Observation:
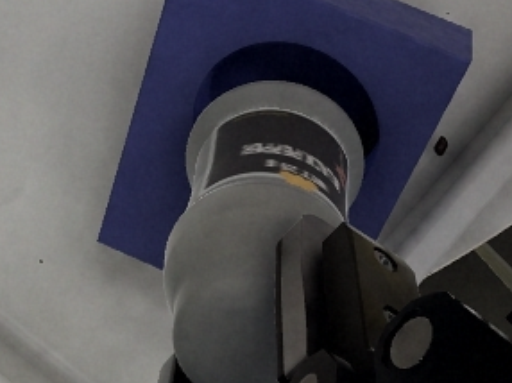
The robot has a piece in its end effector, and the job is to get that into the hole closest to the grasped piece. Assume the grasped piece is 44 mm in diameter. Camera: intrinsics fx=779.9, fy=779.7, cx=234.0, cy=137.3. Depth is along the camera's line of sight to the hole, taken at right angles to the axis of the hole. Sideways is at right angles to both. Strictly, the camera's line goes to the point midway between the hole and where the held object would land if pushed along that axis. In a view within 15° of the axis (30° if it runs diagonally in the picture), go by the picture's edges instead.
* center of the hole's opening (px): (283, 131)
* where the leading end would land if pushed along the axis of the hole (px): (282, 142)
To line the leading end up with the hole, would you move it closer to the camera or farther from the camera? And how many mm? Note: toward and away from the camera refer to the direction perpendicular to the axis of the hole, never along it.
closer, 3 mm
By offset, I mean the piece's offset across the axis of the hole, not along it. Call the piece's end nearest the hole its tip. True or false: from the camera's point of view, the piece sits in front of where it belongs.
False
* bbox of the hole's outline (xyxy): [192, 41, 378, 212]
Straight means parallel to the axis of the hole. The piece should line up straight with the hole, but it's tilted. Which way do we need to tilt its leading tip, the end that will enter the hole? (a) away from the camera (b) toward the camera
b
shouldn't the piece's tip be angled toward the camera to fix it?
yes
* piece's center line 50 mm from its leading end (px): (259, 282)
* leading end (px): (274, 160)
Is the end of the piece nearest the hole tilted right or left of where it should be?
left
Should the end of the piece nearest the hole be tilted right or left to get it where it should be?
right
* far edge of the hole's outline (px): (250, 202)
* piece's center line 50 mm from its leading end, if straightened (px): (218, 282)
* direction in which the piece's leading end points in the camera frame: [0.10, -0.45, 0.89]
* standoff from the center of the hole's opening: 10 mm
